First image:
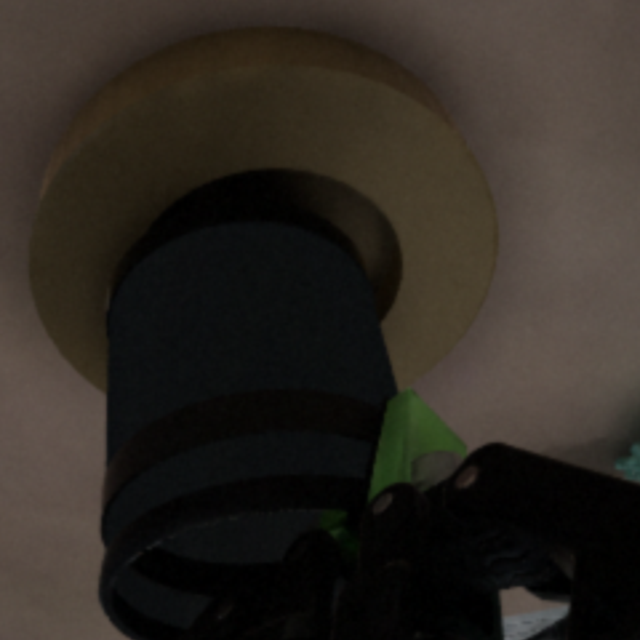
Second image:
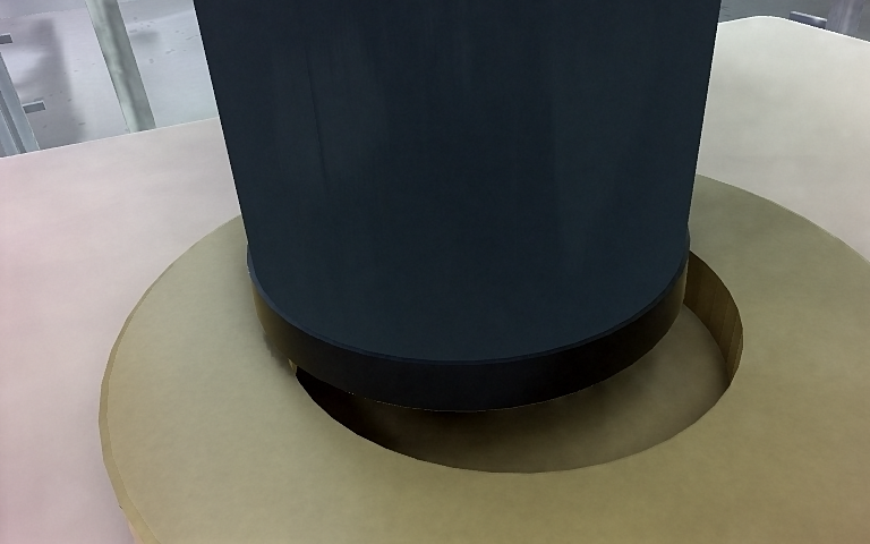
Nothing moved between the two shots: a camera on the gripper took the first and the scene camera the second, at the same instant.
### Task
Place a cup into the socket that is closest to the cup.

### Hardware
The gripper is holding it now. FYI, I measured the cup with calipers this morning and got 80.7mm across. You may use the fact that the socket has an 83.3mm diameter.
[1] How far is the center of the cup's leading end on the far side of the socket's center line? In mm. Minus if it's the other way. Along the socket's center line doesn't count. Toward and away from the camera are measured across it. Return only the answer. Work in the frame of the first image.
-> 3.4
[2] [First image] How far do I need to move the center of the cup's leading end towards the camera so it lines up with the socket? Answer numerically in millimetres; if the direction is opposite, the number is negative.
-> 3.4
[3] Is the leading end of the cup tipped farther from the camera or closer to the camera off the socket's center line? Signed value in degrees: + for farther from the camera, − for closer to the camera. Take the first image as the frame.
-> -1
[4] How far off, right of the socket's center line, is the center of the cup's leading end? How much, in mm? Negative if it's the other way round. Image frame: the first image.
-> -9.4
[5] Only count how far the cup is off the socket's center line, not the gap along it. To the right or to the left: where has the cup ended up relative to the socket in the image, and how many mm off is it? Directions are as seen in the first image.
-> To the left, 9.4 mm
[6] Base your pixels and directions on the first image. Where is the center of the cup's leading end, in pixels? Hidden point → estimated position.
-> (239, 305)
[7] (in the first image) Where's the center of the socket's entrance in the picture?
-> (268, 284)
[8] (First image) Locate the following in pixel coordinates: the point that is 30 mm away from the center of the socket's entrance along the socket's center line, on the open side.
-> (278, 354)
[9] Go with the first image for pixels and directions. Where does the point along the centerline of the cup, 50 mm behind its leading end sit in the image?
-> (255, 435)
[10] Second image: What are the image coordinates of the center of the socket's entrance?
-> (506, 301)
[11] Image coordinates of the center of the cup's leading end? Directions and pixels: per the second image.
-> (466, 264)
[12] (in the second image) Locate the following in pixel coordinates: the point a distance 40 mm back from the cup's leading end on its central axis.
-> (458, 61)
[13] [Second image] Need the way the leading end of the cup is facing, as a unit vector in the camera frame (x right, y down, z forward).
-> [0.06, 0.82, 0.57]
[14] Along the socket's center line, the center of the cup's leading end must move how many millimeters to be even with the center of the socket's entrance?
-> 4.2 mm
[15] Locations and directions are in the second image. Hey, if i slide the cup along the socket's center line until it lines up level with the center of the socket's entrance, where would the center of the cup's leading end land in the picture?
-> (466, 282)
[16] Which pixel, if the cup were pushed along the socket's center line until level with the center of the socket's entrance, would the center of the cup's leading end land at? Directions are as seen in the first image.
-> (238, 296)
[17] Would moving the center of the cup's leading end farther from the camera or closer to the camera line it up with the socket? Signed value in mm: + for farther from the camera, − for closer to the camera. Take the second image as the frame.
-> -6.4
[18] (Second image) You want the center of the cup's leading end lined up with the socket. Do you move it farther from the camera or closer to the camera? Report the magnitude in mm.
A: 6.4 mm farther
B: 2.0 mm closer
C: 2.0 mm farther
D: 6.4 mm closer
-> D
